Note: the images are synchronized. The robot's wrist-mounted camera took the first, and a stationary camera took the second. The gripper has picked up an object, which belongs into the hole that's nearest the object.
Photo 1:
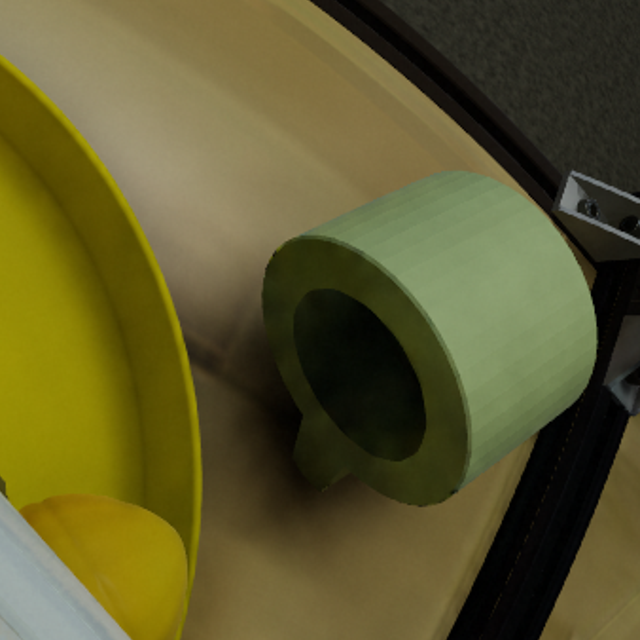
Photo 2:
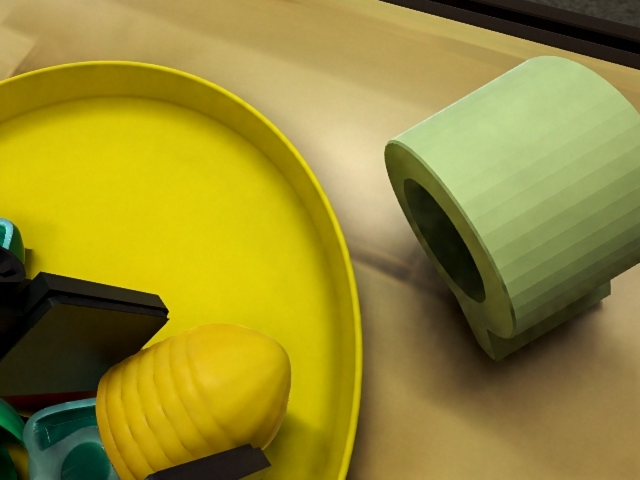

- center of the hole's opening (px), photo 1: (355, 376)
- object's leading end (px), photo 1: (177, 536)
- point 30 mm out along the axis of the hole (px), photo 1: (242, 446)
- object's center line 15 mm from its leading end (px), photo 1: (106, 580)
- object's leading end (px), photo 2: (284, 352)
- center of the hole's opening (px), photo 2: (441, 240)
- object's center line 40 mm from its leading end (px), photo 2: (156, 431)
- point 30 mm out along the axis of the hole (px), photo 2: (347, 295)
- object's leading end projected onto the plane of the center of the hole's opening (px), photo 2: (455, 251)
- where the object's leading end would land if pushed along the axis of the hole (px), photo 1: (384, 403)
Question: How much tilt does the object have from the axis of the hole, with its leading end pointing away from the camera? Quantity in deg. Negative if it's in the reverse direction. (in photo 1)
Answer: -4
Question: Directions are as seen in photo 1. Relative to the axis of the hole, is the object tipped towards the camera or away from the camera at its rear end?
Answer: away
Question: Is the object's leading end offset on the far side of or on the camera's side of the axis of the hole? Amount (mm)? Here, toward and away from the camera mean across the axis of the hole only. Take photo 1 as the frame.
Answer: camera's side, 3.6 mm
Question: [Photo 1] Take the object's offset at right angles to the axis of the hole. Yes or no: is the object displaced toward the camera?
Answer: Yes
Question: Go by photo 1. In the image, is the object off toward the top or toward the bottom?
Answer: Bottom
